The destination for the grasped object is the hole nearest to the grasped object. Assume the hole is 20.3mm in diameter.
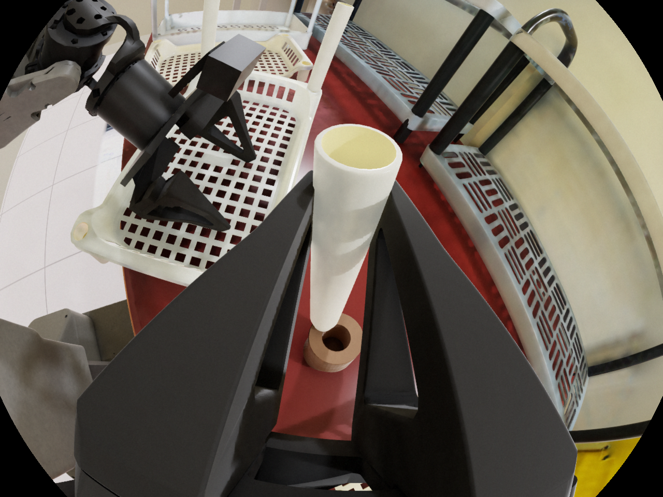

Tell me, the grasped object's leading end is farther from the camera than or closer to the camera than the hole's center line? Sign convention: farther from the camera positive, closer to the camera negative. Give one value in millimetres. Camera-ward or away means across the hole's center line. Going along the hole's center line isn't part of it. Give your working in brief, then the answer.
Leading end at [323, 321], hole at [336, 337]
Gap along the axis ≈ 2.1 mm
Pushed straight in, it lands at [323, 322]
Its miss has a component of 10.4 px farther from the camera
Scale that way ≈ 1.31 px/mm
Offset = 10.4 / 1.31 = 7.9 mm
Final answer: 7.9
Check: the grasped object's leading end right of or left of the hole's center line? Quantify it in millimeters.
left, 12.2 mm
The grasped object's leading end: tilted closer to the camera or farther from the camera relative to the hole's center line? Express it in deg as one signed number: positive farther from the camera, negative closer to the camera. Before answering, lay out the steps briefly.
If it were straight, the grasped object would be seen about 20° from end-on
It's seen about 15° from end-on
Its tail end leans 20 - 15 = 5° closer to the camera, so its leading end points farther from the camera
Final answer: 5
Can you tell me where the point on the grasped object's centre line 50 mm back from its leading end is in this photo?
[328, 297]
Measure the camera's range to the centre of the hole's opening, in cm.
18.0 cm
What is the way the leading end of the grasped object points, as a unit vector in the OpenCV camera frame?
[-0.08, 0.53, 0.85]
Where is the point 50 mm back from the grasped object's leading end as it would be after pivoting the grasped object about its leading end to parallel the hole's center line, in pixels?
[330, 290]
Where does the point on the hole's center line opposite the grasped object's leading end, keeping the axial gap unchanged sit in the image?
[336, 336]
